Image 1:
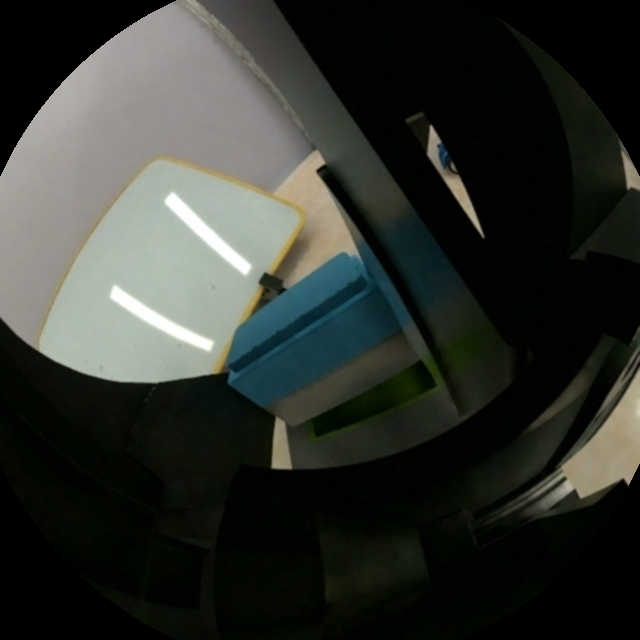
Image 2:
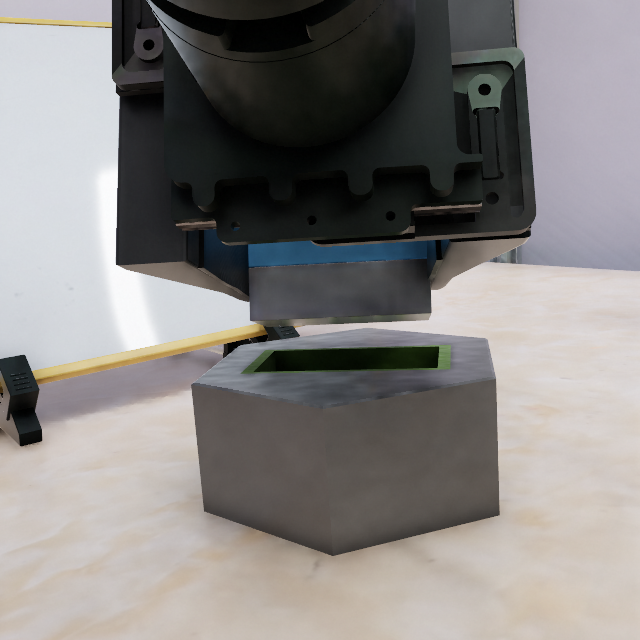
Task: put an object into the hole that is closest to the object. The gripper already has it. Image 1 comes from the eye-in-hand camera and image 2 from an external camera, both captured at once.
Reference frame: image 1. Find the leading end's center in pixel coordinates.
(345, 371)
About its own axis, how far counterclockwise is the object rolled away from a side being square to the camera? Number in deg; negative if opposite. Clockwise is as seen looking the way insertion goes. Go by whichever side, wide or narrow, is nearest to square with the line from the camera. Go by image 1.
-20.6
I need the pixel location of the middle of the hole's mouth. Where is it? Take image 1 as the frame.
(363, 385)
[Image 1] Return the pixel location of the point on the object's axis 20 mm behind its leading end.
(320, 345)
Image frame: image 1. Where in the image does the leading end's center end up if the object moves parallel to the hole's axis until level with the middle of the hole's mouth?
(357, 380)
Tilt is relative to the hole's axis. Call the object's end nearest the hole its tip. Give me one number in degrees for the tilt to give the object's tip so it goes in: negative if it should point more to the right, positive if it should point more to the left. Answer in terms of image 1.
+4.1°
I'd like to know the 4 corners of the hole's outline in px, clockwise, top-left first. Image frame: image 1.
(305, 383), (409, 329), (437, 385), (315, 437)
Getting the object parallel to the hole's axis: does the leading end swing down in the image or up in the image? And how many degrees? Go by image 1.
14.5° up
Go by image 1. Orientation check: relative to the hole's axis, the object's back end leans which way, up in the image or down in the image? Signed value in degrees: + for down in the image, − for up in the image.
-14.5
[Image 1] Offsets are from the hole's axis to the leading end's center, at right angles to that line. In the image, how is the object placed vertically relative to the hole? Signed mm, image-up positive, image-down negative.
+4 mm
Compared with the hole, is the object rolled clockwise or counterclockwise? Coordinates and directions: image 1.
counterclockwise
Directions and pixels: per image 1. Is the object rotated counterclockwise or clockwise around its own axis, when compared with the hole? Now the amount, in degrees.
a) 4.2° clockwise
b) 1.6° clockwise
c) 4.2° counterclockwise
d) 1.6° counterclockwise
c
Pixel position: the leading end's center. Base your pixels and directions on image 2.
(343, 320)
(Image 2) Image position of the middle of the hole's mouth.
(349, 358)
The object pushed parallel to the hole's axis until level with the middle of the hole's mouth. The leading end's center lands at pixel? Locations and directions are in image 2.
(345, 356)
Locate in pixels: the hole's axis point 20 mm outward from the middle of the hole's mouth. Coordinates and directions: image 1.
(345, 373)
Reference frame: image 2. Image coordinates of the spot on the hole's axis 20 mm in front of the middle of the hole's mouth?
(346, 304)
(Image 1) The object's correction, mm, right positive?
3 mm
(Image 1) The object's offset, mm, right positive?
-3 mm
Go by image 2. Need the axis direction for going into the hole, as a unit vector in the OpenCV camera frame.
[0.07, 0.98, 0.18]
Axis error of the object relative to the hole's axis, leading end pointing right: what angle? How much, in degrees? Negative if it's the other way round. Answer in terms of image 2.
-1.5
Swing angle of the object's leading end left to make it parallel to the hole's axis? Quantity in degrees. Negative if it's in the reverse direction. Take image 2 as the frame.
-1.5
